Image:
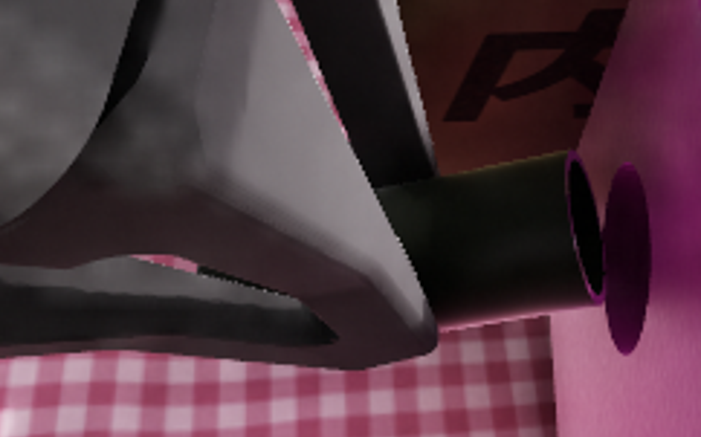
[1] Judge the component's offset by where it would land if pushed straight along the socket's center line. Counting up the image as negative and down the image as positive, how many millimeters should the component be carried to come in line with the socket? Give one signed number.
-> +4.1 mm
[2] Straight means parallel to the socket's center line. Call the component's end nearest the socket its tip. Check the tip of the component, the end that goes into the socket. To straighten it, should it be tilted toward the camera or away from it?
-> Away from it
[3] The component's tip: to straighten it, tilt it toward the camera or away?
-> Away, by 23°.
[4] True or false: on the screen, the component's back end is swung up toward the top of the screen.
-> False
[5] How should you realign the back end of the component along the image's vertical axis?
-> Tilt it up
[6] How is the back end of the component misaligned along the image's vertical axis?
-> Tilted down
